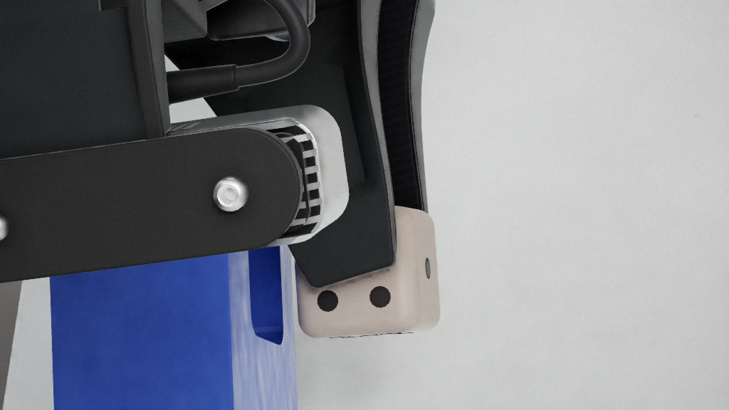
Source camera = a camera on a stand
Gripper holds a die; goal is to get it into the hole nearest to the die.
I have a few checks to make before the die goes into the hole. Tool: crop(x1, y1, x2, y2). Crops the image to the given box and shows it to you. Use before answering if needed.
crop(190, 110, 490, 410)
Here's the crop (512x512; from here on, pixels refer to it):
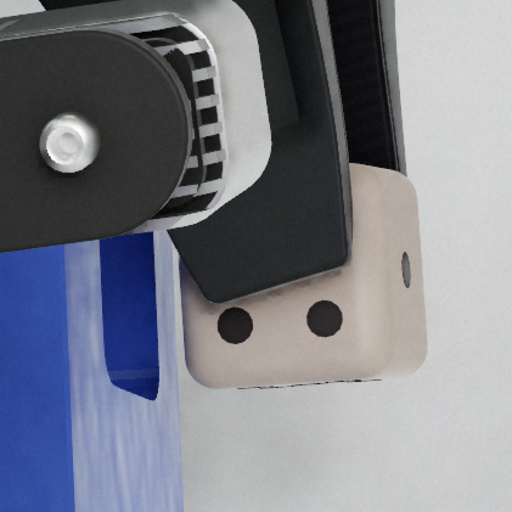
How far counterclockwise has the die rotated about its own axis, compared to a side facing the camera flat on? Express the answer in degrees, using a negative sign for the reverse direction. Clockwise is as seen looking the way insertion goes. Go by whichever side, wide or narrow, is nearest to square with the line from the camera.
-2.2
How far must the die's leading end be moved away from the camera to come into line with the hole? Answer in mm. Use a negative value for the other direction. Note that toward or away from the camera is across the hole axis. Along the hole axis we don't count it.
-0.9
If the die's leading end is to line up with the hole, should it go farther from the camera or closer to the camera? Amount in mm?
Closer, 0.9 mm
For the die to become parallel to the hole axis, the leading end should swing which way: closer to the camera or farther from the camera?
Closer
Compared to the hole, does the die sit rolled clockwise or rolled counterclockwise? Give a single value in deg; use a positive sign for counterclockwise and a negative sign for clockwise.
5.2
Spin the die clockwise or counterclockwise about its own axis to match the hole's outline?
Clockwise
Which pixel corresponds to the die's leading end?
(200, 286)
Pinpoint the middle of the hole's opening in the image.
(128, 270)
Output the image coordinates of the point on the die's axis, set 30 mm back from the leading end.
(405, 270)
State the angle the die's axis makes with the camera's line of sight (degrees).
74.9 degrees
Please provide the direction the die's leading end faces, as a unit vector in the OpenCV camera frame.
[-0.97, 0.08, 0.24]
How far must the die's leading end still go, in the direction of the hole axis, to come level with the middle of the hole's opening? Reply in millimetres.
10.0 mm
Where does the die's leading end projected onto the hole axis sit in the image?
(197, 265)
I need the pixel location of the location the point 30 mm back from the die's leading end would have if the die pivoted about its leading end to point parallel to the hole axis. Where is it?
(407, 271)
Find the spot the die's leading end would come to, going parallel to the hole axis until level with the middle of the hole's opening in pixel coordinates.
(131, 291)
